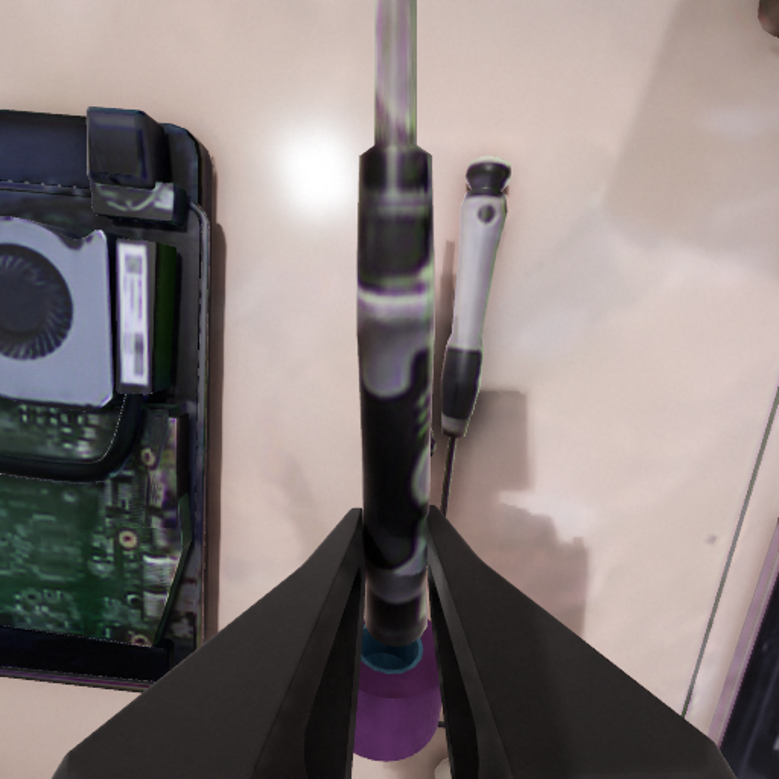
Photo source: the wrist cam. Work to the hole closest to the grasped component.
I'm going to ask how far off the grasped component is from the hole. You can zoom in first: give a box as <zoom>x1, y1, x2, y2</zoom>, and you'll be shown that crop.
<zoom>160, 339, 600, 779</zoom>
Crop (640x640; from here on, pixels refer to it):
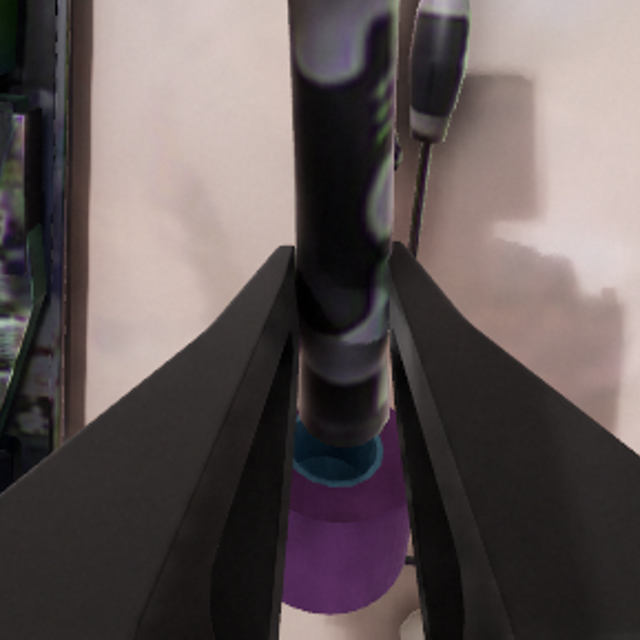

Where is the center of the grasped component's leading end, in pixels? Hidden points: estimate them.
[344, 406]

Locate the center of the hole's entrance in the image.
[333, 443]

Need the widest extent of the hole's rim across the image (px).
89 px

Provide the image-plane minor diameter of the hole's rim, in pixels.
69 px

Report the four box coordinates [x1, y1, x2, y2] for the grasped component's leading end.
[298, 365, 390, 452]

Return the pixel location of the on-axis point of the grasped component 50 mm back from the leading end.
[343, 208]

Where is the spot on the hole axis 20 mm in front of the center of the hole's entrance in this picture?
[343, 363]

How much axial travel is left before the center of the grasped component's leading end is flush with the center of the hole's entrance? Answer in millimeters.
16.9 mm

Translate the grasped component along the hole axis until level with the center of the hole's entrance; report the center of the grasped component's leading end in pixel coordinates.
[334, 477]

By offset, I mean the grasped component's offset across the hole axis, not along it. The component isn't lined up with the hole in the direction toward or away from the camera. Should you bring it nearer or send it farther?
Farther

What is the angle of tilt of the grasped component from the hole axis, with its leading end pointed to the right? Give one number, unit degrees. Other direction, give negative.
5

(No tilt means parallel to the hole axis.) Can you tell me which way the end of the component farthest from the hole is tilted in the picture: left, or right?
Left

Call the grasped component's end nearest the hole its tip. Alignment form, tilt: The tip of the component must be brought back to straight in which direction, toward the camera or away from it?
The tip must be brought back 17° toward the camera.
